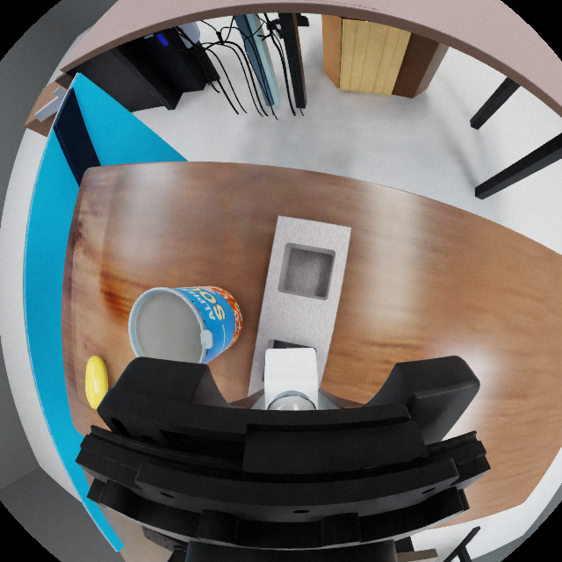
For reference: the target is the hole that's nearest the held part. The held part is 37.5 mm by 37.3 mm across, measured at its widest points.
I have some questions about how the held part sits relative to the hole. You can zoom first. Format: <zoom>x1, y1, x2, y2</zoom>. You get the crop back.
<zoom>240, 320, 350, 430</zoom>
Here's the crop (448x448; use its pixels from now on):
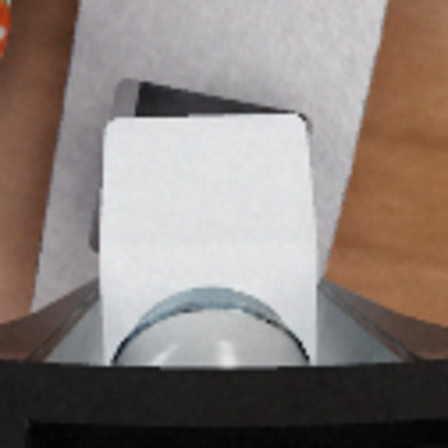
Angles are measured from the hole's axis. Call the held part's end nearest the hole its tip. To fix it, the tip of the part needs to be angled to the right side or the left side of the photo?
It needs to be angled to the right side.
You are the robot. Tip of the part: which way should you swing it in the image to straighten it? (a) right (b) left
a
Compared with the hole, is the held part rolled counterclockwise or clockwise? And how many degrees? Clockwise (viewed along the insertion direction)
counterclockwise, 11.7°
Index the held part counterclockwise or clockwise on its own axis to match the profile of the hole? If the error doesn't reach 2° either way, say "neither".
clockwise
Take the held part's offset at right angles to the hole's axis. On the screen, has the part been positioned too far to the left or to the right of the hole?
It has been positioned too far to the right.
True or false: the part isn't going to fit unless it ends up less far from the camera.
True
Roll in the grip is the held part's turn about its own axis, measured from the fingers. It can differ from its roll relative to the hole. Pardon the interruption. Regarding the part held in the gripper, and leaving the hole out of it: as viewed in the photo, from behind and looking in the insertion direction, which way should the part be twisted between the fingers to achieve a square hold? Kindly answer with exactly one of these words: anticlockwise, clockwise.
clockwise
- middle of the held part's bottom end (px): (207, 204)
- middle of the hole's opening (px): (197, 188)
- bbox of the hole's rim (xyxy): [86, 75, 315, 292]
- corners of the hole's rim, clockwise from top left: (117, 75), (315, 115), (274, 292), (86, 251)
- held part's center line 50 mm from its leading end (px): (209, 331)
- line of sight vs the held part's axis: 22.7°
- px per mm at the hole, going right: 5.1
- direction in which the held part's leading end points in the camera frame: [0.03, -0.03, 1.00]
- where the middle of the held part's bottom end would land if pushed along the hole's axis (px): (209, 198)
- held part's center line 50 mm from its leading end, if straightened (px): (168, 322)
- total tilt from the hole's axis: 7.2°
